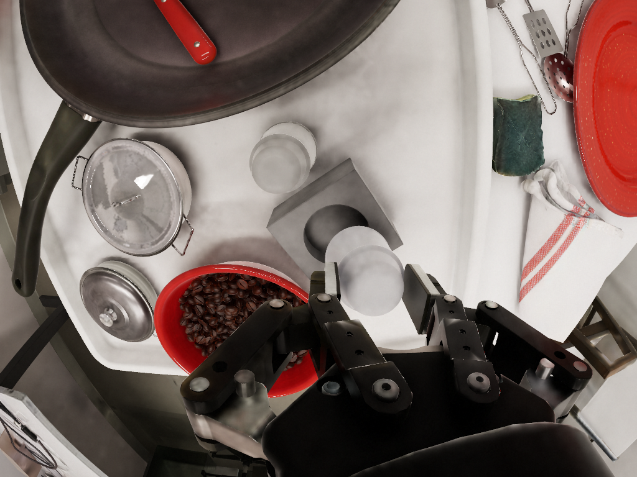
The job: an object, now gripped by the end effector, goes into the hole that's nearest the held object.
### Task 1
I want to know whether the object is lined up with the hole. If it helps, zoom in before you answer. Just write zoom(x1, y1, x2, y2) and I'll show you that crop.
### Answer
zoom(230, 150, 450, 370)
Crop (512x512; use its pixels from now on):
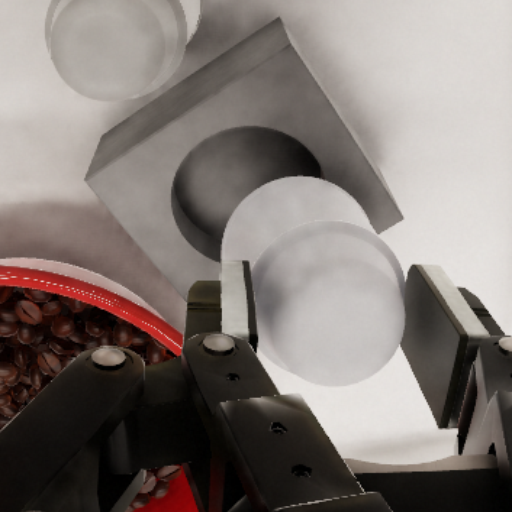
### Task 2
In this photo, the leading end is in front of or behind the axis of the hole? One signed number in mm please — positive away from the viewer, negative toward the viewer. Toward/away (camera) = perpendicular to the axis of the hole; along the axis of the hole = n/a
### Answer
13
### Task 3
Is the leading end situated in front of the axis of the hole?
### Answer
No
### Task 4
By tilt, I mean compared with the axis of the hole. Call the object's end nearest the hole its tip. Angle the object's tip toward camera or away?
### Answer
toward
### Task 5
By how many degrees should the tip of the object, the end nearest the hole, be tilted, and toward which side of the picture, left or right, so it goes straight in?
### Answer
4° to the right
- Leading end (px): [298, 252]
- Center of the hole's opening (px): [249, 200]
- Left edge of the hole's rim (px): [172, 211]
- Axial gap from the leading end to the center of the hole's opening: 14 mm
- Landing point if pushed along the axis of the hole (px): [293, 230]
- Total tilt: 16 degrees
